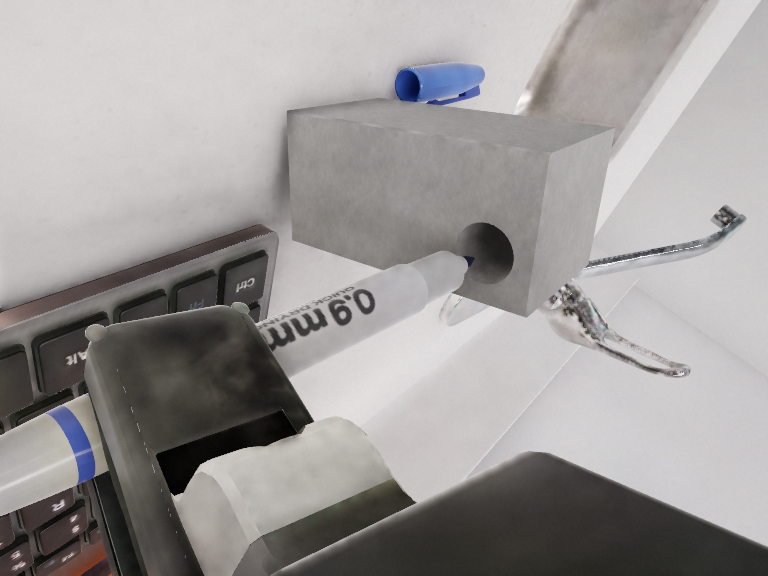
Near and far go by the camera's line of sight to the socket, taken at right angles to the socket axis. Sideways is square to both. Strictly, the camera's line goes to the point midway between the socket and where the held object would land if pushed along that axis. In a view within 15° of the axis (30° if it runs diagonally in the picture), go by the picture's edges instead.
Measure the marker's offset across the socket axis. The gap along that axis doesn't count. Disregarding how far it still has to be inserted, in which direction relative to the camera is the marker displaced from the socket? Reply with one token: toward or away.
away

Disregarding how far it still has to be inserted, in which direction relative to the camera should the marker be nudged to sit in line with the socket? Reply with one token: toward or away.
toward

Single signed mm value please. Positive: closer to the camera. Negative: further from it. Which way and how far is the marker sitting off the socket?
-1.7

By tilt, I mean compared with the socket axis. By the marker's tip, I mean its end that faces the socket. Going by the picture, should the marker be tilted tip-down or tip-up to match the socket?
tip-up
